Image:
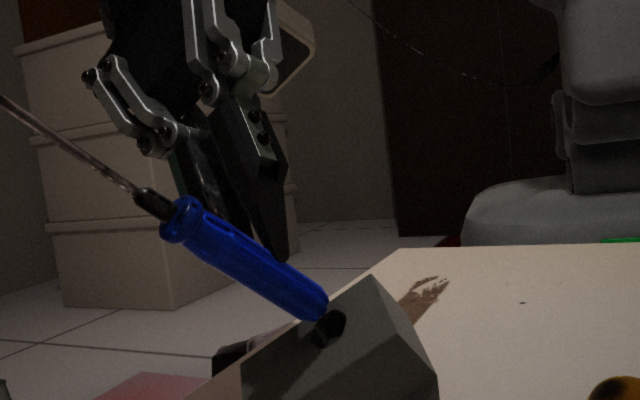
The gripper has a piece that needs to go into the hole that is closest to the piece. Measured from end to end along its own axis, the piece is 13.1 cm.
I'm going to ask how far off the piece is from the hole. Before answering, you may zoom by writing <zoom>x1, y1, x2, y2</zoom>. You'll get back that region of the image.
<zoom>220, 150, 440, 370</zoom>
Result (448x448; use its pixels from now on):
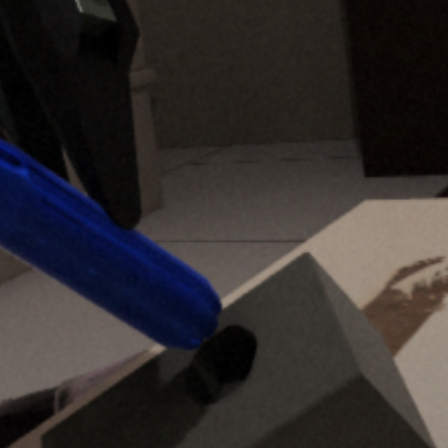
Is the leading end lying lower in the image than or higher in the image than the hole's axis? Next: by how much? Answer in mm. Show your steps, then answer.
Leading end at (202, 323), hole at (220, 364)
Gap along the axis ≈ 8.5 mm
Pushed straight in, it lands at (229, 349)
Its miss has a component of 16.7 px toward the top of the picture
Scale that way ≈ 5.57 px/mm
Offset = 16.7 / 5.57 = 3.0 mm
So: 3.0 mm higher
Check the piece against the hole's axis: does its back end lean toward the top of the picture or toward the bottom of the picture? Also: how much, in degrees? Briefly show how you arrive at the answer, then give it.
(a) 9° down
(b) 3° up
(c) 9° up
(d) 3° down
Leading end at (202, 323)
30 mm back along its center line: (82, 244)
If it were straight, that would be at (98, 220)
The difference has a component of 28.2 px toward the bottom of the picture
At about 6.13 px/mm, that's 28.2 / 6.13 = 4.6 mm
Its back end leans asin(4.6 / 30) = 9° that way, so its leading end points toward the top of the picture
So: a
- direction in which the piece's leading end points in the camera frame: [0.66, 0.53, 0.53]
